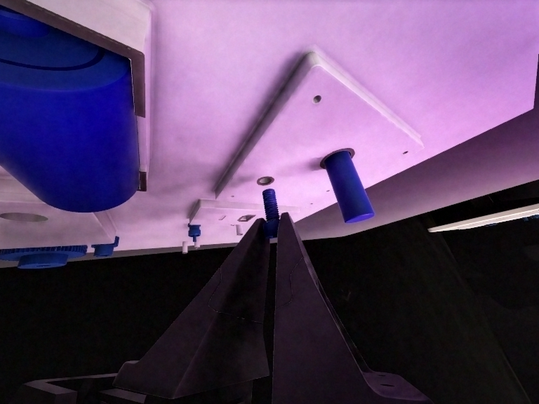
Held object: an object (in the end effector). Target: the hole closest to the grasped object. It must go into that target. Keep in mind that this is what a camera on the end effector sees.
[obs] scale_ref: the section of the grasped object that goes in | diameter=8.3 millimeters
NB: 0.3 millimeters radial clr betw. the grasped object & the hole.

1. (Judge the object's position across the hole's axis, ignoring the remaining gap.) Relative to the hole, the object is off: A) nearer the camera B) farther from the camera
A
